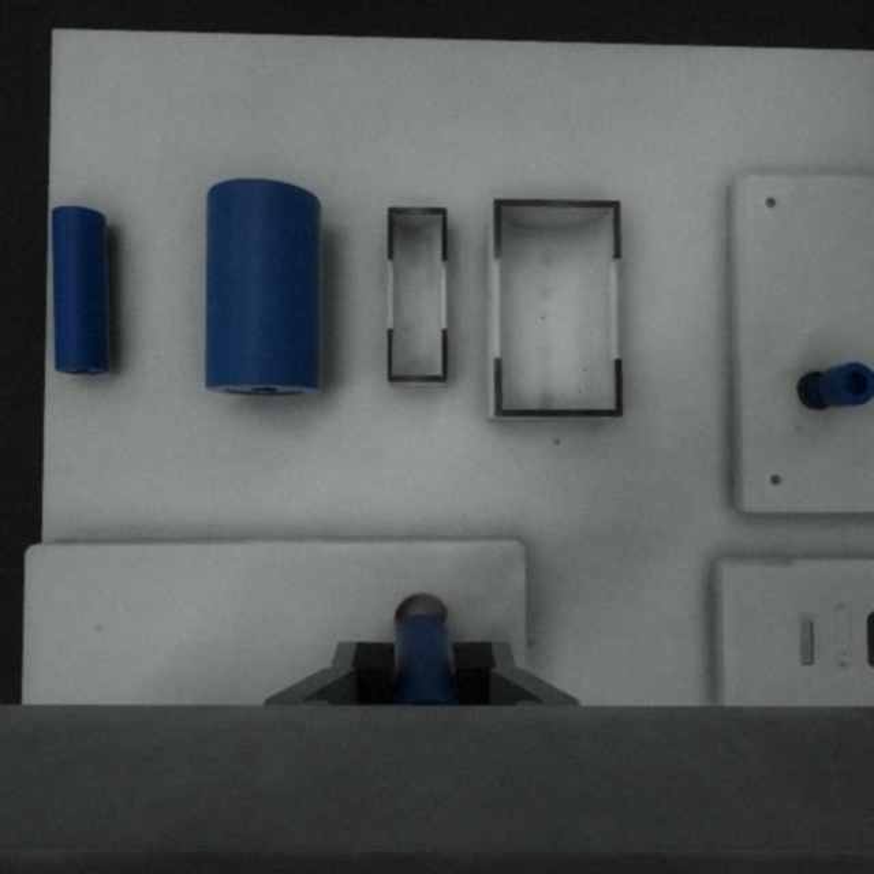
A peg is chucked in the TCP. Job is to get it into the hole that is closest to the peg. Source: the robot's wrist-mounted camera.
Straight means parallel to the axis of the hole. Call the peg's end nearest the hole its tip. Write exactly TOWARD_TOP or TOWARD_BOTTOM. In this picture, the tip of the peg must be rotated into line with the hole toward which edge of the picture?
TOWARD_BOTTOM
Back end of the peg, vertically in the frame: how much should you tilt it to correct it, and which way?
8.8°, up
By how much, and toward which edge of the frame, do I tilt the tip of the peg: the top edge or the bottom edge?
8.8° toward the bottom edge
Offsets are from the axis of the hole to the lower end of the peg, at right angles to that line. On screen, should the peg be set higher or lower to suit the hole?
higher
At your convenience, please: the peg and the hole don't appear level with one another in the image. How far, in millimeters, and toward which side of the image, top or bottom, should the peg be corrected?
Toward the top, 4.9 mm
